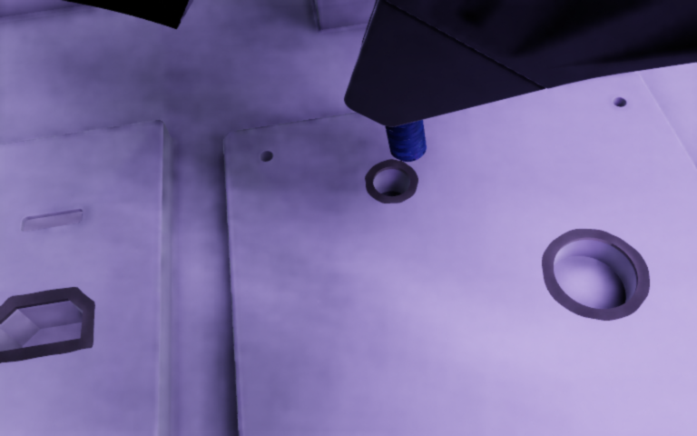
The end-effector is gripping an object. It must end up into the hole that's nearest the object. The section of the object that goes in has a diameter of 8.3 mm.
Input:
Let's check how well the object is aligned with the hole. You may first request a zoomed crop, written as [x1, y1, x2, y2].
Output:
[340, 90, 450, 200]
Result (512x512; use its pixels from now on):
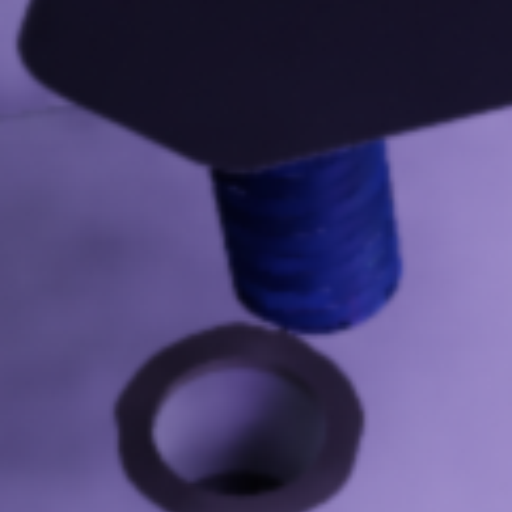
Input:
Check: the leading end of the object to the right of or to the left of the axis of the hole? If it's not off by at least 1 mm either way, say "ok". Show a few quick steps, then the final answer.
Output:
Lower end at (317, 276), hole at (239, 425)
Gap along the axis ≈ 10.1 mm
Pushed straight in, it lands at (312, 405)
Its miss has a component of 72.9 px to the right
Scale that way ≈ 19.71 px/mm
Offset = 72.9 / 19.71 = 3.7 mm
Answer: right
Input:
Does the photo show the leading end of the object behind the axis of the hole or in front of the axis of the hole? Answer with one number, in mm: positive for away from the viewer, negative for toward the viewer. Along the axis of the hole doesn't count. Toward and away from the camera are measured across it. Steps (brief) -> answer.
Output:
Lower end at (317, 276), hole at (239, 425)
Gap along the axis ≈ 10.1 mm
Pushed straight in, it lands at (312, 405)
Its miss has a component of 21.8 px away from the viewer
Scale that way ≈ 15.64 px/mm
Offset = 21.8 / 15.64 = 1.4 mm
Answer: 1.4
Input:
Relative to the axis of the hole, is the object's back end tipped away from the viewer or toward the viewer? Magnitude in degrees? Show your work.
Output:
Lower end at (317, 276)
10 mm back along its center line: (292, 133)
If it were straight, that would be at (323, 133)
The difference has a component of 0.7 px away from the viewer
At about 16.4 px/mm, that's 0.7 / 16.4 = 0.0 mm
Its back end leans asin(0.0 / 10) = 0° that way
Answer: 0°
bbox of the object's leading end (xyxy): [234, 212, 402, 342]
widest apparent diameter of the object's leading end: 171 px
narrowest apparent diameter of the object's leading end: 128 px
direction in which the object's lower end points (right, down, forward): [0.19, 0.56, 0.81]
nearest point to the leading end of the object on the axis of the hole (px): (240, 297)
